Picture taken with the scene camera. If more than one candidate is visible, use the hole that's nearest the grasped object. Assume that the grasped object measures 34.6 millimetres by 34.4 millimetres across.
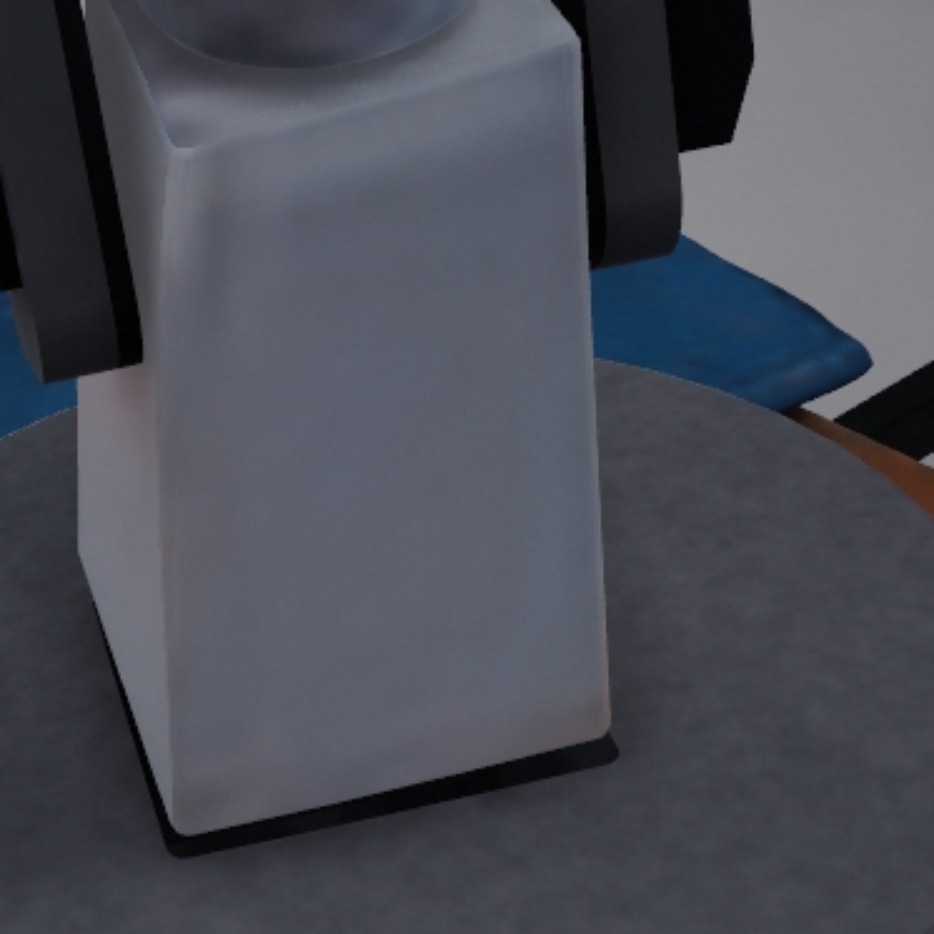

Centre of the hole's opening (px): (338, 672)
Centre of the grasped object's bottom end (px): (330, 639)
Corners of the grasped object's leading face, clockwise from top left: (76, 550), (464, 461), (615, 740), (175, 846)
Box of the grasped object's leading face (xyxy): [76, 461, 615, 846]
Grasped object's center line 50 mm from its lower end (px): (308, 89)
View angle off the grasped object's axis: 45°
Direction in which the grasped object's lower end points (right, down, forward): [0.11, 0.69, 0.72]
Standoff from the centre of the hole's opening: 3.7 mm
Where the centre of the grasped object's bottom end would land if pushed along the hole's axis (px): (333, 675)
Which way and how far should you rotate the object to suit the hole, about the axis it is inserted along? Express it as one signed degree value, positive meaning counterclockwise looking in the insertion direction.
-2°
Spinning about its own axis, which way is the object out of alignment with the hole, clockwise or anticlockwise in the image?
It's out anticlockwise.
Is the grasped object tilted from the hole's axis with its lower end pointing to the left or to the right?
Left
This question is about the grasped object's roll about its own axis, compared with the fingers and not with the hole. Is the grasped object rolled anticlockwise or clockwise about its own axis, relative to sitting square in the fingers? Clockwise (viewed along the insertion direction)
Anticlockwise
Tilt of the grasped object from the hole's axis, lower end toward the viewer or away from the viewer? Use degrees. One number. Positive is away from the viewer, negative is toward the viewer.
+7
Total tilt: 7°
